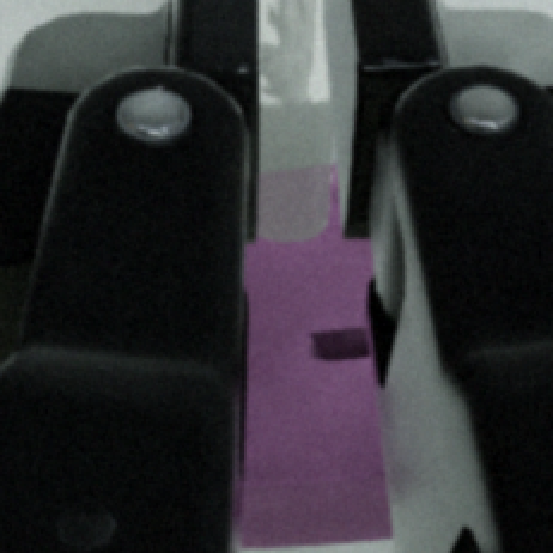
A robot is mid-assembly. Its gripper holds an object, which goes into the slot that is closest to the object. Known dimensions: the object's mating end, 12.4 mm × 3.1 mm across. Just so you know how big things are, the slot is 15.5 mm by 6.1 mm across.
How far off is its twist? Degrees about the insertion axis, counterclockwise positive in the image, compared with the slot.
-7
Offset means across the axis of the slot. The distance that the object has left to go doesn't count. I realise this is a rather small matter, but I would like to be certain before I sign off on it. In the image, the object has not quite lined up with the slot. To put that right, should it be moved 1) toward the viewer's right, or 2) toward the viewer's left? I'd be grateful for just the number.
1
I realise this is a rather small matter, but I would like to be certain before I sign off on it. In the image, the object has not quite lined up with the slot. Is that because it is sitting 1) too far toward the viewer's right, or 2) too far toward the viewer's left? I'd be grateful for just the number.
2
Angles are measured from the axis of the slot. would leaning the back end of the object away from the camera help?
yes
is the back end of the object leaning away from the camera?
no
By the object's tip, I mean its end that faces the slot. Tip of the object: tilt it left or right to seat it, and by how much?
Right by 13°
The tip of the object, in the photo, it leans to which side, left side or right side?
left
